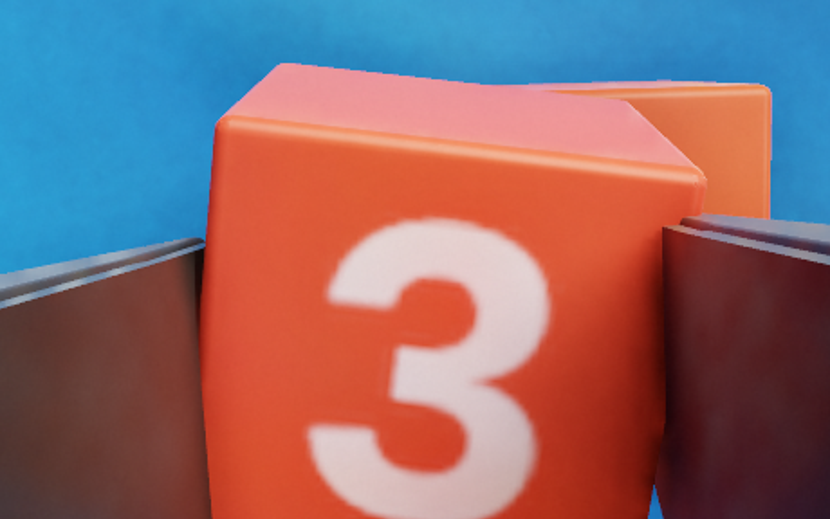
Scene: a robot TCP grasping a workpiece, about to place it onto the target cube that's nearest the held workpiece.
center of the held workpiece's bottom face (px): (431, 251)
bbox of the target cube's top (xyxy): [444, 83, 776, 419]
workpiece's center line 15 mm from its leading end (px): (430, 304)
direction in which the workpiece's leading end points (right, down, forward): [0.09, -0.22, 0.97]
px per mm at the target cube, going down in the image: 10.9
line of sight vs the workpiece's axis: 15°
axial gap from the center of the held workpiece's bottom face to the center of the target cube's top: 5.5 mm
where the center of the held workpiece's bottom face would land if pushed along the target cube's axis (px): (424, 242)
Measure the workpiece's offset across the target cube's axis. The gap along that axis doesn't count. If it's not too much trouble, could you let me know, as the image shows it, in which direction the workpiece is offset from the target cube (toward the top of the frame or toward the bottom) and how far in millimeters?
Toward the top of the frame, 1.1 mm
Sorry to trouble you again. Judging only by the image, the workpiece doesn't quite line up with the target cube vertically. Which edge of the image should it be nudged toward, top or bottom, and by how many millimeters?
Bottom, 1.1 mm
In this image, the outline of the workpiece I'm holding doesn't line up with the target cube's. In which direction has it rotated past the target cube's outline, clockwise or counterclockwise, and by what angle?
Clockwise, 7°.
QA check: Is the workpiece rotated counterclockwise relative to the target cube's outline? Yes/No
No
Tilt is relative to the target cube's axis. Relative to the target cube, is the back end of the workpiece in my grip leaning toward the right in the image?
No
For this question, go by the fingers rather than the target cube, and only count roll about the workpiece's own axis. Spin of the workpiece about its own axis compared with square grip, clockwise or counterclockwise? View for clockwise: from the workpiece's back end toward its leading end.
clockwise
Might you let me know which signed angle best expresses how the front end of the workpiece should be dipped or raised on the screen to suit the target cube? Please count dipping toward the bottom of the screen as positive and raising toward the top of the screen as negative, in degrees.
+7°
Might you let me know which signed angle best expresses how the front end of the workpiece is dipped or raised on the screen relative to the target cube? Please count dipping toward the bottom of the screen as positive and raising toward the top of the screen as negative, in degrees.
-7°
